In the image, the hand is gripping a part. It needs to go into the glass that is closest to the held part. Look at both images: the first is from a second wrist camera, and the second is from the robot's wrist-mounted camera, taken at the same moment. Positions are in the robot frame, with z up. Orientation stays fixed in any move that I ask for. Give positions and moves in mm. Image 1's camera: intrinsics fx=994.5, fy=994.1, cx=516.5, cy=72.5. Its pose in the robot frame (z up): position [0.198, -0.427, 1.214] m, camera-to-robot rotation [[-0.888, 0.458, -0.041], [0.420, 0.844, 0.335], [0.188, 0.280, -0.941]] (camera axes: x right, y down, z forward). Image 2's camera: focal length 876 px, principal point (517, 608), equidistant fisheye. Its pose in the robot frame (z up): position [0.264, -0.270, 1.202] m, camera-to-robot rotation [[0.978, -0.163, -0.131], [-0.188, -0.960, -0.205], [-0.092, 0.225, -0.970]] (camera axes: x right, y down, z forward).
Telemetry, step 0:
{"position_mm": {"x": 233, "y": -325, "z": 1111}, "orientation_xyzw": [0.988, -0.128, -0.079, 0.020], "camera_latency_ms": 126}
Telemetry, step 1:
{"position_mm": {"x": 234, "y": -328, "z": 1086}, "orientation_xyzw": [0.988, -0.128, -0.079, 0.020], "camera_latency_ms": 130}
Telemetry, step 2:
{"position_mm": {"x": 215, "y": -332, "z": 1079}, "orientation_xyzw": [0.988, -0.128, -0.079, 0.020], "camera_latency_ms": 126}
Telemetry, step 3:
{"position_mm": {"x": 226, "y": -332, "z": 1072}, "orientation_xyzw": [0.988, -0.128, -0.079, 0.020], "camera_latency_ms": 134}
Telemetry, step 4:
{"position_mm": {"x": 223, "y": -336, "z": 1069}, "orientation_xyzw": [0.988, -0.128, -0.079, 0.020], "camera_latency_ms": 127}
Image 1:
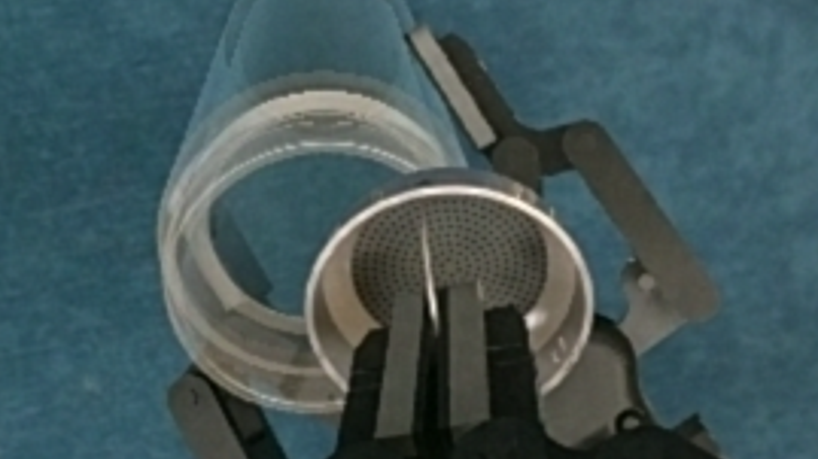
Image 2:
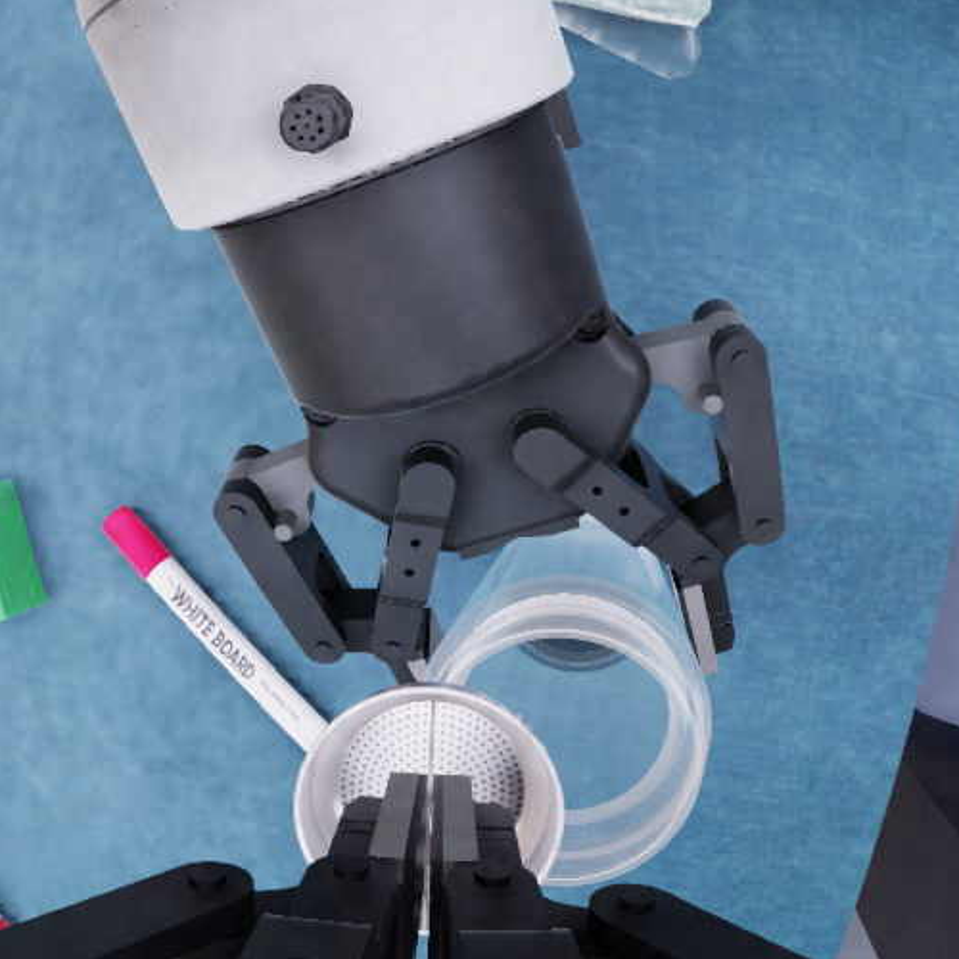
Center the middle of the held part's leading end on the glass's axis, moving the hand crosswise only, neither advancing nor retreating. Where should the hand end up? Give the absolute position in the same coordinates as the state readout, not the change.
{"x": 248, "y": -339, "z": 1069}
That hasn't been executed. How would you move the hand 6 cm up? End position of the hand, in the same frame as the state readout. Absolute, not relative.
{"x": 223, "y": -336, "z": 1129}
